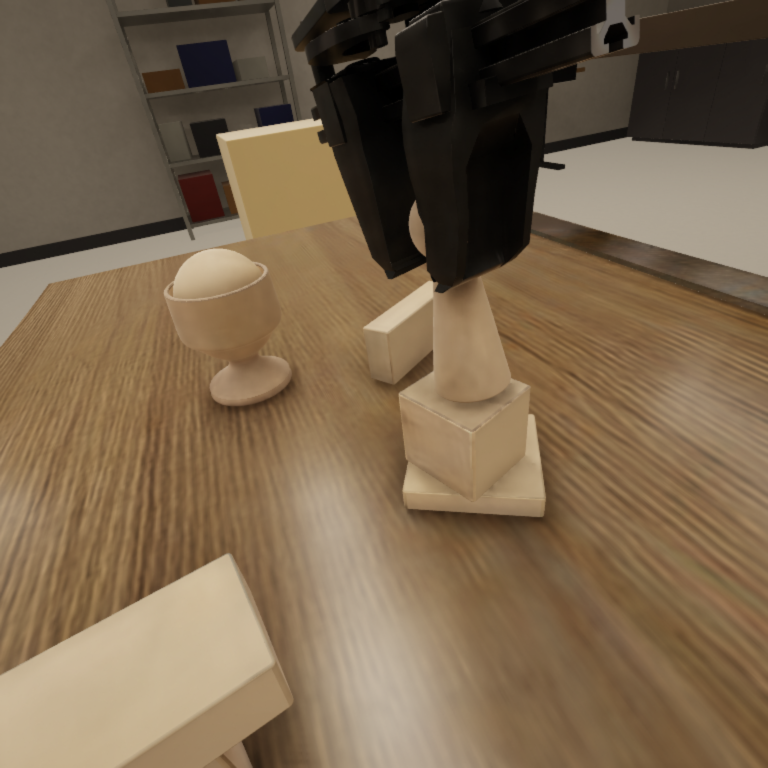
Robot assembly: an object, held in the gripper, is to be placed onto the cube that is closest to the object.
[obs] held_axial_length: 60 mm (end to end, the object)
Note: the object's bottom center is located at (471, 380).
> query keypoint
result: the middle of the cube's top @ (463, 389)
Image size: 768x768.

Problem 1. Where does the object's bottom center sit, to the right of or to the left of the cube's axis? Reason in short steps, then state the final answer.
Bottom at (471, 380), cube at (463, 389)
Gap along the axis ≈ 1.7 mm
Pushed straight on, it lands at (471, 385)
Its miss has a component of 8.7 px to the right
Scale that way ≈ 3.17 px/mm
Offset = 8.7 / 3.17 = 2.7 mm
Answer: right
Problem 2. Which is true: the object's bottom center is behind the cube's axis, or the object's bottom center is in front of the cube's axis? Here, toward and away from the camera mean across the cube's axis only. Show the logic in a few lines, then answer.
Bottom at (471, 380), cube at (463, 389)
Gap along the axis ≈ 1.7 mm
Pushed straight on, it lands at (471, 385)
Its miss has a component of 3.9 px away from the viewer
Scale that way ≈ 1.79 px/mm
Offset = 3.9 / 1.79 = 2.2 mm
Answer: behind
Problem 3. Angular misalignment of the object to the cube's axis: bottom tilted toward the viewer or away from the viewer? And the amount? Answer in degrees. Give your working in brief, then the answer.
If it were straight, the object would be seen about 56° from end-on
It's seen about 57° from end-on
Its rear end leans 57 - 56 = 1° away from the viewer, so its bottom points toward the viewer
Answer: 1 deg toward
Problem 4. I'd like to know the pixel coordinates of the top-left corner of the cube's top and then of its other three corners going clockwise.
(396, 393), (455, 355), (532, 385), (472, 432)
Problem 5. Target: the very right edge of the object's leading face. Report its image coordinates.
(511, 376)
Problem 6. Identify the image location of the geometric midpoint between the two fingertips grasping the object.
(446, 269)
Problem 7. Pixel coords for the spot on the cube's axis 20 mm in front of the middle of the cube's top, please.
(461, 333)
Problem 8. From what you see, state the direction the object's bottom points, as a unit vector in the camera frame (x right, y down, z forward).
[0.23, 0.82, 0.52]
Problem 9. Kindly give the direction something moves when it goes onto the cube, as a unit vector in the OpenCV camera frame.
[0.12, 0.82, 0.55]
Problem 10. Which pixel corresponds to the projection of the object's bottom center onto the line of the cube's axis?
(463, 384)
